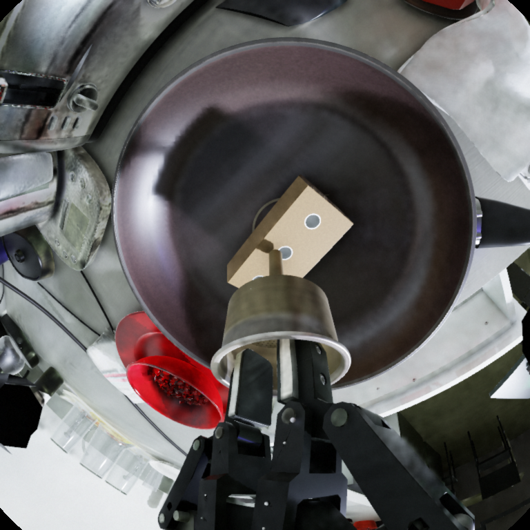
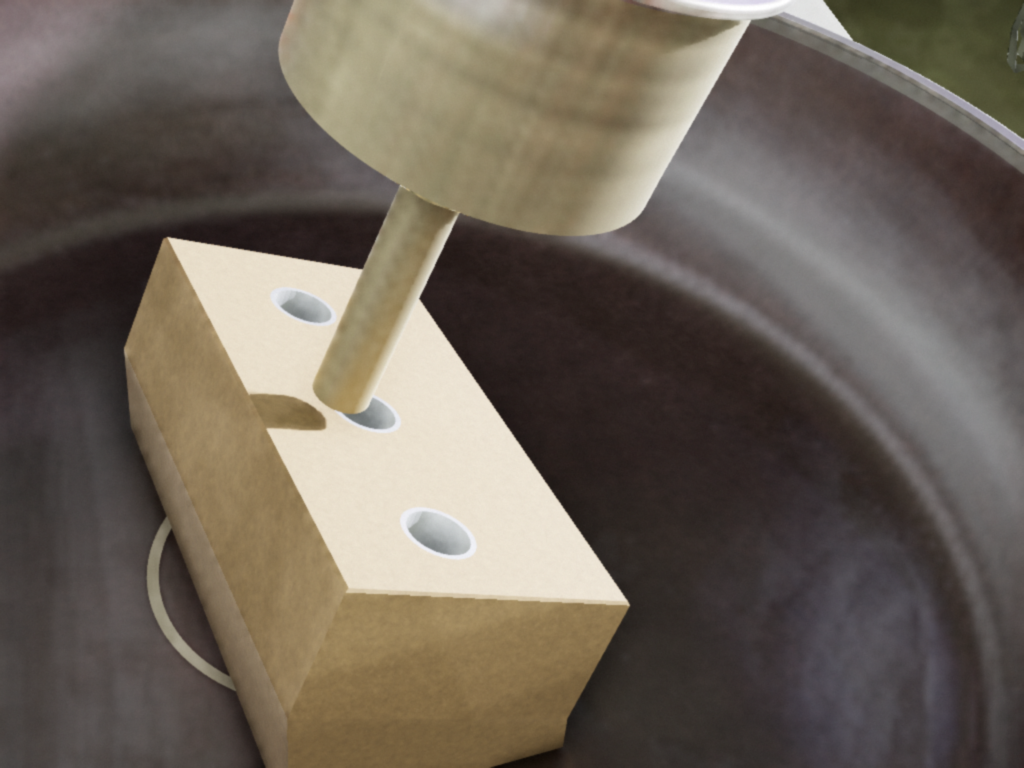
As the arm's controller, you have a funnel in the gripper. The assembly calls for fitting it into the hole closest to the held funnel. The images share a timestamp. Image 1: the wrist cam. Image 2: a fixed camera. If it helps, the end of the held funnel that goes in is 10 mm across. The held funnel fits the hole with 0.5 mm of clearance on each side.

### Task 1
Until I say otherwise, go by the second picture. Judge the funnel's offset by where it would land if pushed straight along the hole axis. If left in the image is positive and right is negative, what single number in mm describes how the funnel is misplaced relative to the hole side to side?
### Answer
+4.9 mm
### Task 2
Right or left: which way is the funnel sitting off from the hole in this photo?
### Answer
left
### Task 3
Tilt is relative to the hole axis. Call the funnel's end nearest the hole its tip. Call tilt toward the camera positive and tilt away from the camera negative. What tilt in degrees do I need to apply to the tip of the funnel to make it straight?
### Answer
+8°
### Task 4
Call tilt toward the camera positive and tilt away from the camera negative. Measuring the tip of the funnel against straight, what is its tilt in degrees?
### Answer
-8°
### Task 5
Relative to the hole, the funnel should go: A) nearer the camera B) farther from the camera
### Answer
B
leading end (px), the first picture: [275, 254]
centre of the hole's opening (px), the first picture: [284, 253]
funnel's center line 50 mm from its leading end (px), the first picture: [278, 304]
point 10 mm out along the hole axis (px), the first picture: [287, 260]
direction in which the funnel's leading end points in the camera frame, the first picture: [0.00, -0.63, 0.78]
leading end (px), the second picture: [341, 393]
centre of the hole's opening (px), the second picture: [365, 410]
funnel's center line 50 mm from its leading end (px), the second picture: [453, 147]
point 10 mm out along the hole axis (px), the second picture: [386, 362]
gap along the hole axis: 0.0048 m
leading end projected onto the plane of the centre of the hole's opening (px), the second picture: [330, 416]
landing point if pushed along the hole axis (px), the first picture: [274, 251]
